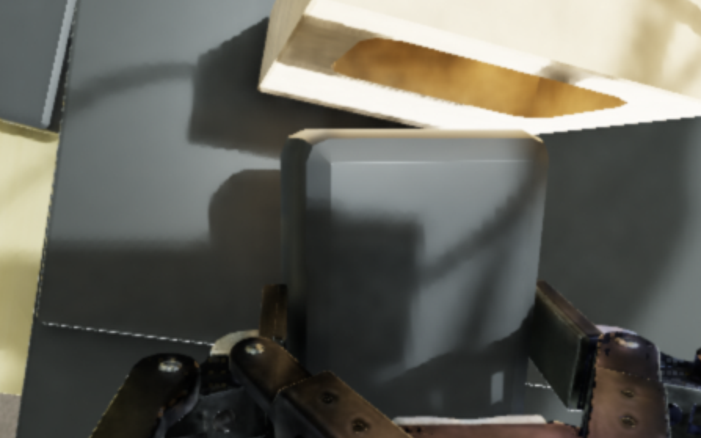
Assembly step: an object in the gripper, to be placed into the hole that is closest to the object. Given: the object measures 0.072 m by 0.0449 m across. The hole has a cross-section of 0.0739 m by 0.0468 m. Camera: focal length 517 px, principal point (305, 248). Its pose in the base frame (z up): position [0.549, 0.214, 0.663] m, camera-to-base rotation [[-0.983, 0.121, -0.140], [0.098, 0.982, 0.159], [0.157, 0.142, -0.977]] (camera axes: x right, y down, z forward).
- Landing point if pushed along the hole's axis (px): (416, 80)
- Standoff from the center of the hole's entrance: 14.2 mm

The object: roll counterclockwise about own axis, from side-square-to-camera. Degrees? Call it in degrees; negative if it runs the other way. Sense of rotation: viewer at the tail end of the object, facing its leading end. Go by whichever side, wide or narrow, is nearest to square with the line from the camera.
-21
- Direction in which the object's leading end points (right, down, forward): [0.00, -0.97, -0.22]
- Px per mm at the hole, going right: 3.6

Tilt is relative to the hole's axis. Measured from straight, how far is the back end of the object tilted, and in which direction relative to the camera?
9°, away from the camera

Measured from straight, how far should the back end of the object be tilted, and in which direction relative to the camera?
9°, toward the camera

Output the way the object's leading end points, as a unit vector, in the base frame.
[-0.08, -0.99, 0.08]
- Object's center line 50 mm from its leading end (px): (399, 290)
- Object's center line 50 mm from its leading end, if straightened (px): (372, 292)
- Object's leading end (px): (406, 129)
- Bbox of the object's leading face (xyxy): [291, 129, 540, 129]

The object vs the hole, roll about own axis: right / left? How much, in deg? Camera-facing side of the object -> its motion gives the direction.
0 deg

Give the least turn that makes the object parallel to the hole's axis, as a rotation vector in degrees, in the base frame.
[4, -1, -12]

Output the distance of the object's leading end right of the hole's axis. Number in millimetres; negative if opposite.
-14.4

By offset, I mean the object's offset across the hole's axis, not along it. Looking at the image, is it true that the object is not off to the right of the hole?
Yes
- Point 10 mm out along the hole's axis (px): (460, 121)

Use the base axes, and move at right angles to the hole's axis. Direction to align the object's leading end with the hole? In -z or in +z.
+z

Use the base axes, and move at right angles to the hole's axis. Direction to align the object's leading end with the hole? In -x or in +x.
-x
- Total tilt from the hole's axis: 12 deg
